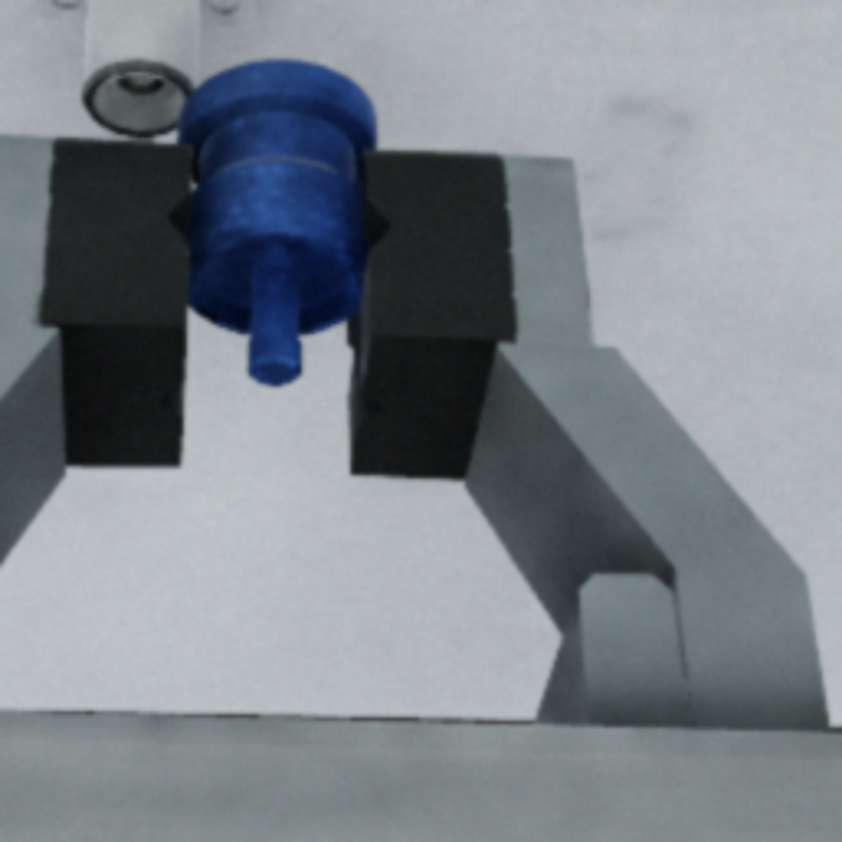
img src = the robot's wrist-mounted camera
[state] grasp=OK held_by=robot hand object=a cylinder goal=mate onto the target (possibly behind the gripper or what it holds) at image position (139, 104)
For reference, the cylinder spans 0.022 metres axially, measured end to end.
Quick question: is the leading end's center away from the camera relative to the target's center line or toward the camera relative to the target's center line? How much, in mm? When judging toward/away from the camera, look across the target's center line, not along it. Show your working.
Leading end at [277, 118], target at [139, 104]
Gap along the axis ≈ 0.1 mm
Pushed straight on, it lands at [277, 117]
Its miss has a component of 10.6 px away from the camera
Scale that way ≈ 8.78 px/mm
Offset = 10.6 / 8.78 = 1.2 mm
Final answer: 1.2 mm away
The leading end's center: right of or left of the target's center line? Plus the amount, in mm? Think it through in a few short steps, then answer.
Leading end at [277, 118], target at [139, 104]
Gap along the axis ≈ 0.1 mm
Pushed straight on, it lands at [277, 117]
Its miss has a component of 138.0 px right
Scale that way ≈ 13.81 px/mm
Offset = 138.0 / 13.81 = 10.0 mm
Final answer: 10.0 mm right
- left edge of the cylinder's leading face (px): [177, 116]
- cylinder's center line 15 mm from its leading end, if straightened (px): [278, 287]
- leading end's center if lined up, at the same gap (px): [139, 105]
